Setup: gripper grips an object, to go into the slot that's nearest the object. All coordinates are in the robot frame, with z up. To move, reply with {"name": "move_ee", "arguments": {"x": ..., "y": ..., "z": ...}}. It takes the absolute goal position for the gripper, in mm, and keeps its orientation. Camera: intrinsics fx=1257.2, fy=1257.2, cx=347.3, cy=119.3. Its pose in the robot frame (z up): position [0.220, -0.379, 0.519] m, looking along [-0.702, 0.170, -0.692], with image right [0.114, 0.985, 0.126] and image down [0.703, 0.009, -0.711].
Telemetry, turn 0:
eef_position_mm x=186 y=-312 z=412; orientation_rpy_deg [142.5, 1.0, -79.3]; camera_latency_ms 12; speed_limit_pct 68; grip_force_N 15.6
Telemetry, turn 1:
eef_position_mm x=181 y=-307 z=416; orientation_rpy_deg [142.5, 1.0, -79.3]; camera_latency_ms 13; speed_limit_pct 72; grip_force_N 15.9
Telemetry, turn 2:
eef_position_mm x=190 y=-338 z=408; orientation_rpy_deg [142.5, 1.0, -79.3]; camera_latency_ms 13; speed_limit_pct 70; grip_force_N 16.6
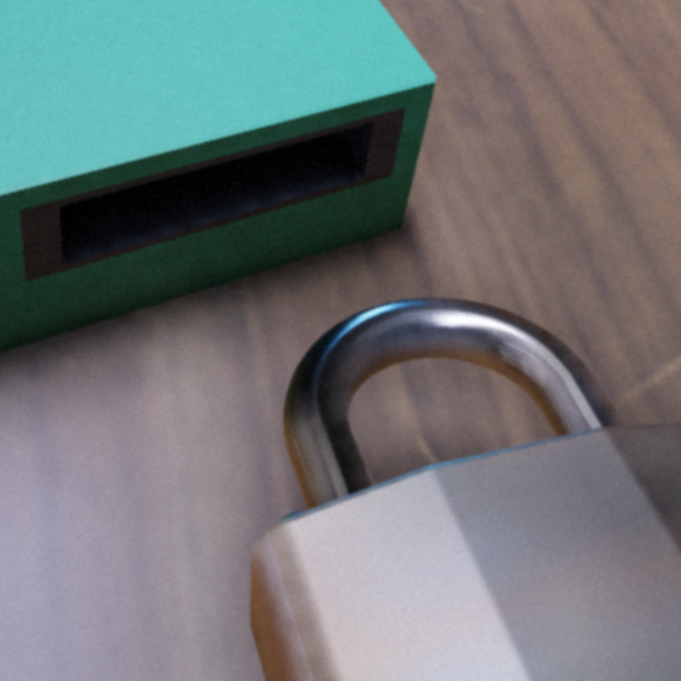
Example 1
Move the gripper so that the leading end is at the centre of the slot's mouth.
{"name": "move_ee", "arguments": {"x": 165, "y": -357, "z": 402}}
